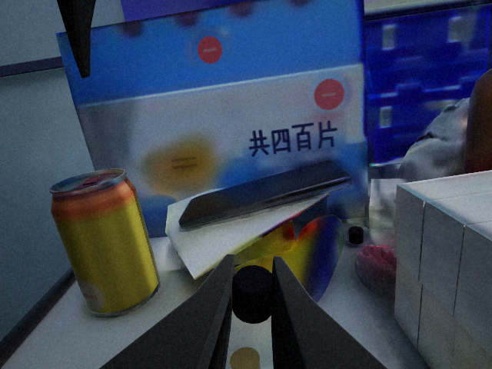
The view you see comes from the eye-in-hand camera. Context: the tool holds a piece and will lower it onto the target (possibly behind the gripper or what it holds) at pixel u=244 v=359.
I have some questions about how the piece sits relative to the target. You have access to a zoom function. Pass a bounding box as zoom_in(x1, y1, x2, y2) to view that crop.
zoom_in(190, 229, 330, 369)
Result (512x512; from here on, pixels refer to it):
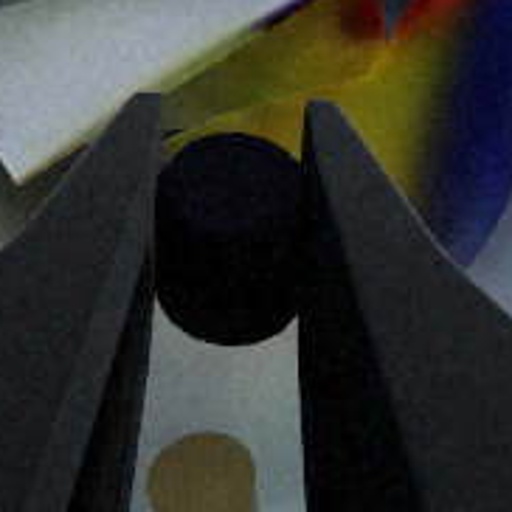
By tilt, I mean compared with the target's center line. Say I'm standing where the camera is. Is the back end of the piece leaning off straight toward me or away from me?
Toward
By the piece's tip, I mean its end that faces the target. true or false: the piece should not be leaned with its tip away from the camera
true
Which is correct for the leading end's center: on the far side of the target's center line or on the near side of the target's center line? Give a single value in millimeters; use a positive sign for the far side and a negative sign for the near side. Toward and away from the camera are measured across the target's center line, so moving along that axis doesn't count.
+2.3
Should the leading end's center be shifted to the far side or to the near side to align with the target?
Near side
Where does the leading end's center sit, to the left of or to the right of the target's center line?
Right
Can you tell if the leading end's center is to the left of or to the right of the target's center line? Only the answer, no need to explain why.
Right
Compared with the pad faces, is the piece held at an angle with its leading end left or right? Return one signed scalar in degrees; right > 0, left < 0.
0
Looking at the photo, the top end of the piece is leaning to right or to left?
right
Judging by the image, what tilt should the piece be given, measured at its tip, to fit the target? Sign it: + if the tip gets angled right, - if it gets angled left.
8°
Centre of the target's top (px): (201, 477)
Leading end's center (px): (229, 285)
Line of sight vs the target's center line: 42 deg
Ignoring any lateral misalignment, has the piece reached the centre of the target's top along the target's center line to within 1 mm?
No
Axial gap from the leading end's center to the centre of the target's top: 21.1 mm
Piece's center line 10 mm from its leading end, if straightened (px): (216, 202)
